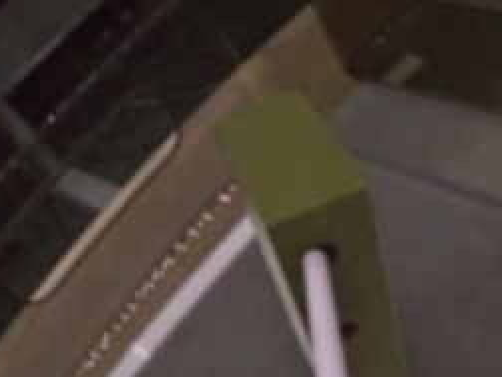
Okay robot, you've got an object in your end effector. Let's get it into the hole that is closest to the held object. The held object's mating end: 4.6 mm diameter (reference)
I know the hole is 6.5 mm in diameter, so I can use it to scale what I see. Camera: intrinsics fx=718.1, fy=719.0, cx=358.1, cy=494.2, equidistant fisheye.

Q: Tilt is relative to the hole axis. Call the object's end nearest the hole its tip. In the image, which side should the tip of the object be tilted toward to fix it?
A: Left
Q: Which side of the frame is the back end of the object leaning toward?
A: Left
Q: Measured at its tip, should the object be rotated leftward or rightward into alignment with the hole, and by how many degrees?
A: Leftward, 12°
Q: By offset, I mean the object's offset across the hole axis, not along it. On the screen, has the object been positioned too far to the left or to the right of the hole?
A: It has been positioned too far to the left.
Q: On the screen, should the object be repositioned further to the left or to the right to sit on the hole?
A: It should be repositioned further to the right.
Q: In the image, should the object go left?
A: No
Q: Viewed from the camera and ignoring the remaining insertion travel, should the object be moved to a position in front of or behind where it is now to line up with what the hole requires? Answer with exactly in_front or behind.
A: behind
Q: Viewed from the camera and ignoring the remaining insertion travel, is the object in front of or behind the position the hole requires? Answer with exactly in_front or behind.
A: in_front
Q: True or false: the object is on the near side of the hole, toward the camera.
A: True
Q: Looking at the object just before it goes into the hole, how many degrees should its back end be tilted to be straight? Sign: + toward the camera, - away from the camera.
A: -10°
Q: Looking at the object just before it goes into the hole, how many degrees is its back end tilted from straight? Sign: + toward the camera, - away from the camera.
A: +10°
